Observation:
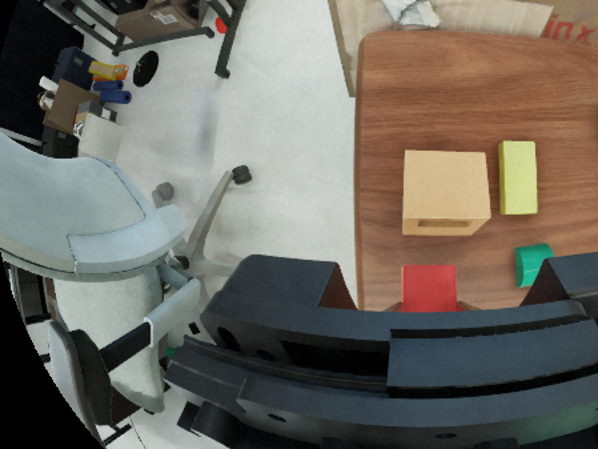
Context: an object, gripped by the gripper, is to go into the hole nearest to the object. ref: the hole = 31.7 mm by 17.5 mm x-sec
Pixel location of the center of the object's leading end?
(428, 265)

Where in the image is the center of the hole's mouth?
(445, 223)

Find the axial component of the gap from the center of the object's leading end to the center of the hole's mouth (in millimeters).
25.0 mm

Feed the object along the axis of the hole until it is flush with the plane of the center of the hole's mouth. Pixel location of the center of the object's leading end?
(427, 222)

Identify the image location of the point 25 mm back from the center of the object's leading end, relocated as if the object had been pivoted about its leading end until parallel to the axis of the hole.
(428, 309)

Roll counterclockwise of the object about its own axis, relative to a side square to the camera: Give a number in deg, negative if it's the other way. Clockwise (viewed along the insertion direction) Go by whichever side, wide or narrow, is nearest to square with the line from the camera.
-10

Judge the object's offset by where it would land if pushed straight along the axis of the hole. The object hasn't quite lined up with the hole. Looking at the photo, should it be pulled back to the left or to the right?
It should be pulled back to the right.

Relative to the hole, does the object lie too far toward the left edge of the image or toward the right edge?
It lies too far toward the left edge.

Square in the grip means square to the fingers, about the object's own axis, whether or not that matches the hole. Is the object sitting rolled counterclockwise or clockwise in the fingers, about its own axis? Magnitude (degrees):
Clockwise, 9 degrees

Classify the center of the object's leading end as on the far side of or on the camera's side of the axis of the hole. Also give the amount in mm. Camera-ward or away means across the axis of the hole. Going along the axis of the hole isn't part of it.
Unclear from this view: somewhere between 17.0 mm to the camera's side and 2.0 mm to the camera's side. I'd look again from closer, or from another side.

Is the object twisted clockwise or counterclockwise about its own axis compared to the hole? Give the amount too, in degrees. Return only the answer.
Clockwise, 4 degrees
